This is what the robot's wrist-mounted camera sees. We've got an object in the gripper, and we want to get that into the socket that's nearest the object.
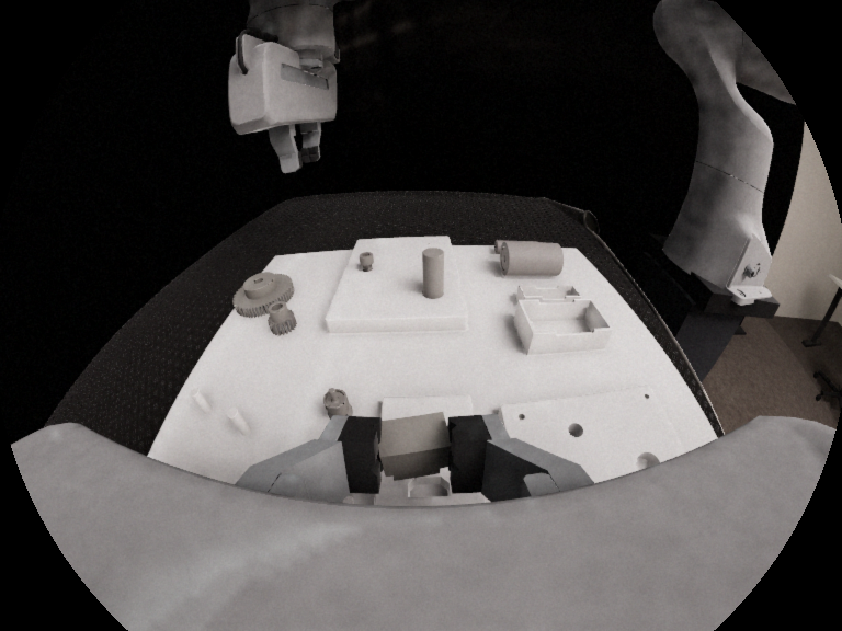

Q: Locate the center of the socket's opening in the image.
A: [428, 486]

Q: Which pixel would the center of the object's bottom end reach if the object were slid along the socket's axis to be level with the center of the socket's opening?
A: [417, 493]

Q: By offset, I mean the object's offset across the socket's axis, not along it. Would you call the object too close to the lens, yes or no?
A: Yes

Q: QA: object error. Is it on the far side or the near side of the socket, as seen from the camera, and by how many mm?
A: Near side, 3 mm

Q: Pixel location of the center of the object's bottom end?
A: [414, 467]

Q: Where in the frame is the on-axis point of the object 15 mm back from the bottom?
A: [413, 449]
